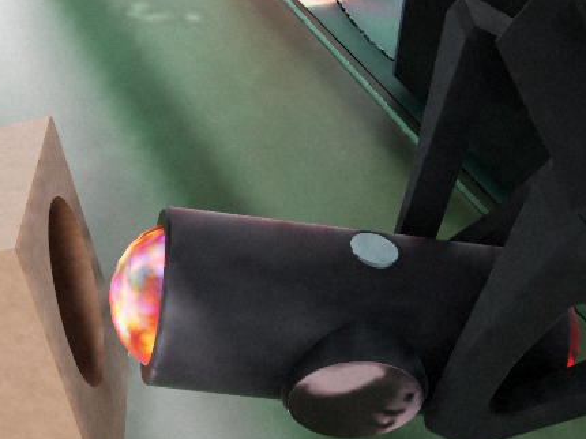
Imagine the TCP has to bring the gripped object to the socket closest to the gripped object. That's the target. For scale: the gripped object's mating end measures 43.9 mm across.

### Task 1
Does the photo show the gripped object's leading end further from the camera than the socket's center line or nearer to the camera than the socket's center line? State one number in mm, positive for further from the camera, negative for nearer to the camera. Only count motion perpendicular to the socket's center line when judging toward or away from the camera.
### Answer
-2.4
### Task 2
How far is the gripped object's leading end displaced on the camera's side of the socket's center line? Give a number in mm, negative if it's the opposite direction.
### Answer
2.4
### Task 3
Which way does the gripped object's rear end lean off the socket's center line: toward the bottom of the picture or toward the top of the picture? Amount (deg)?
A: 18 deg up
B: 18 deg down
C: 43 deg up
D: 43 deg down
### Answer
B
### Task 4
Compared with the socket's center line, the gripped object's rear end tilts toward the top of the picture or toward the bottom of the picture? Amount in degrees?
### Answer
18 deg down
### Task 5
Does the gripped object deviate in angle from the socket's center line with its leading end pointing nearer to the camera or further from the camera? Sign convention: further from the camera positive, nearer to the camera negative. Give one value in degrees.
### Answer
-15
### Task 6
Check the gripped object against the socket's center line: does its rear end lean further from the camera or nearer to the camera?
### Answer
further
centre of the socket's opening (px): x=77, y=290
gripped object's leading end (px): x=111, y=289
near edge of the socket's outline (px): x=55, y=295
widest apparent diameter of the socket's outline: 195 px
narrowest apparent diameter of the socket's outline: 41 px
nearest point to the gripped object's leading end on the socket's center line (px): x=111, y=283
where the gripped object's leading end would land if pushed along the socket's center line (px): x=76, y=296
